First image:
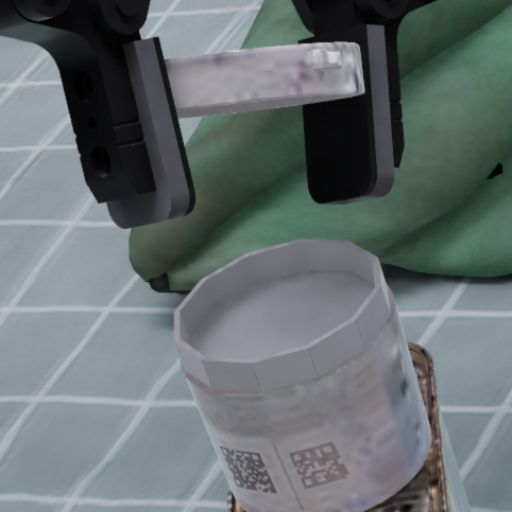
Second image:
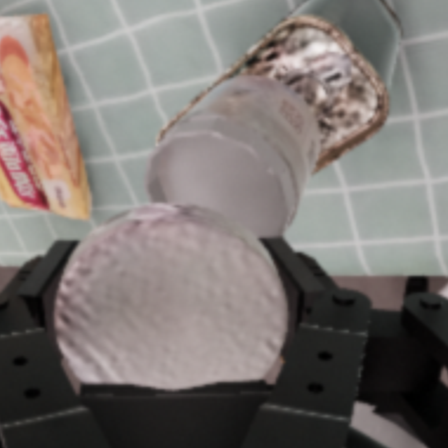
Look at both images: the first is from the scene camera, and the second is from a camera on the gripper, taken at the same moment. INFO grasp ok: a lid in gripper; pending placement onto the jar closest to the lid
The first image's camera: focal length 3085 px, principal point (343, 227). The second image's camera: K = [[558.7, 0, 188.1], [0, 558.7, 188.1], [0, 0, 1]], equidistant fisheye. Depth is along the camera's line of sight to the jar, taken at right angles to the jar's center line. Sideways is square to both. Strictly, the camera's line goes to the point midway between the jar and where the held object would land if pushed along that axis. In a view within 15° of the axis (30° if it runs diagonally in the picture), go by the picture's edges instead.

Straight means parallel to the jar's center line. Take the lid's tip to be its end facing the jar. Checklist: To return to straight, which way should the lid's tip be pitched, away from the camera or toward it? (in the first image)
The tip should be pitched 29° away from the camera.
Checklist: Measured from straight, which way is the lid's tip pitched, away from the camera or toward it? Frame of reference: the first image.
The tip is pitched 29° toward the camera.
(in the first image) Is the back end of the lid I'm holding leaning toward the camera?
No.
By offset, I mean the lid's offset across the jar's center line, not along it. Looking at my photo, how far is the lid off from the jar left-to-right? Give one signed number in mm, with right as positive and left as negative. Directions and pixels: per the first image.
+6 mm
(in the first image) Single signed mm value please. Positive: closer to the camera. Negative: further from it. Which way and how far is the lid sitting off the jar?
-5
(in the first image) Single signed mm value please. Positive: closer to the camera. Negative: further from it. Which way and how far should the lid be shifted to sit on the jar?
5
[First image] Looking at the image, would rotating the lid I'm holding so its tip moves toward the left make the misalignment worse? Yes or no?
Yes
